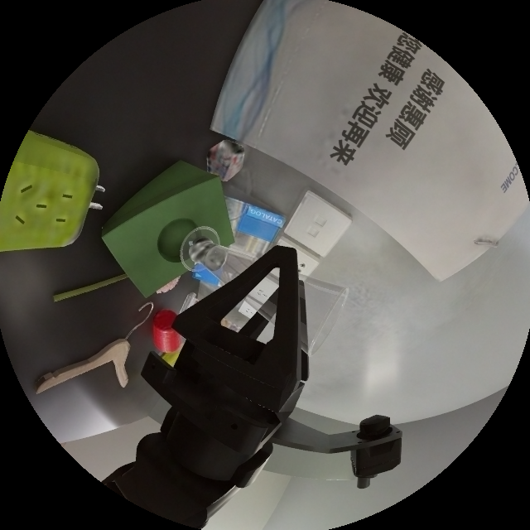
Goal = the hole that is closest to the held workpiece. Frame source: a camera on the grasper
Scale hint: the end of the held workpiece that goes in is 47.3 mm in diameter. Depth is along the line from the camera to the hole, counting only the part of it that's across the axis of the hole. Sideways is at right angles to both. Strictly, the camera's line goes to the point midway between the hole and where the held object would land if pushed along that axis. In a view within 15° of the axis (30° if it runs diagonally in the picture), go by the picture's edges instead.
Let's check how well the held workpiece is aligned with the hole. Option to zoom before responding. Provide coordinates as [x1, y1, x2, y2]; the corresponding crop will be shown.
[100, 170, 380, 450]
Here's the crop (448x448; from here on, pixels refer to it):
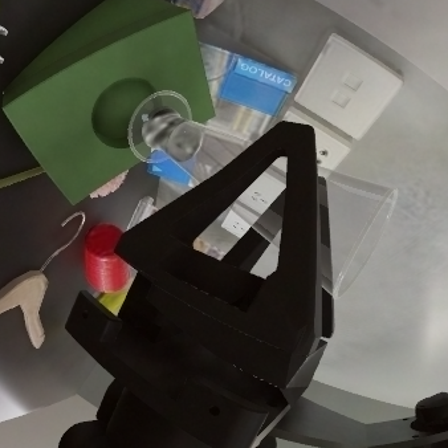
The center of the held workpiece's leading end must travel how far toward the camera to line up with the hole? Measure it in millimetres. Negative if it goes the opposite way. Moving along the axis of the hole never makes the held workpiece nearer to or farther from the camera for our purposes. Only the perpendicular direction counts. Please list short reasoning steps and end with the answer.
Leading end at [161, 127], hole at [128, 114]
Gap along the axis ≈ 17.9 mm
Pushed straight in, it lands at [150, 115]
Its miss has a component of 15.7 px away from the camera
Scale that way ≈ 1.26 px/mm
Offset = 15.7 / 1.26 = 12.5 mm
Final answer: 12.5
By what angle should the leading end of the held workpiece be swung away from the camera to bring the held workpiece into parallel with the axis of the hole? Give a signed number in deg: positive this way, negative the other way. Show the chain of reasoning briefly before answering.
Leading end at [161, 127]
50 mm back along its center line: [212, 157]
If it were straight, that would be at [202, 170]
The difference has a component of 1.7 px toward the camera
At about 1.3 px/mm, that's 1.7 / 1.3 = 1.3 mm
Its rear end leans asin(1.3 / 50) = 1° that way, so its leading end points away from the camera
Final answer: -1
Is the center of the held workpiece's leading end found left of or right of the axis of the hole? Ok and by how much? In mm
Right, 10.4 mm
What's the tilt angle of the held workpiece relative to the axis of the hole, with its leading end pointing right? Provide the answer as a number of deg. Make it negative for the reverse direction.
-9
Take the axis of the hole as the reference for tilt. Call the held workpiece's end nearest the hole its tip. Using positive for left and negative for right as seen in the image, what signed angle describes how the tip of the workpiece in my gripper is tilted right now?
9°
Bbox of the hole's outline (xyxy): [91, 77, 162, 148]
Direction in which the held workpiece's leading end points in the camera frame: [-0.75, -0.36, 0.55]
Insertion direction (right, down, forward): [-0.66, -0.49, 0.57]
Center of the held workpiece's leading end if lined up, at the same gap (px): [137, 126]
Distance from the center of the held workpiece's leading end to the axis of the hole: 16.2 mm
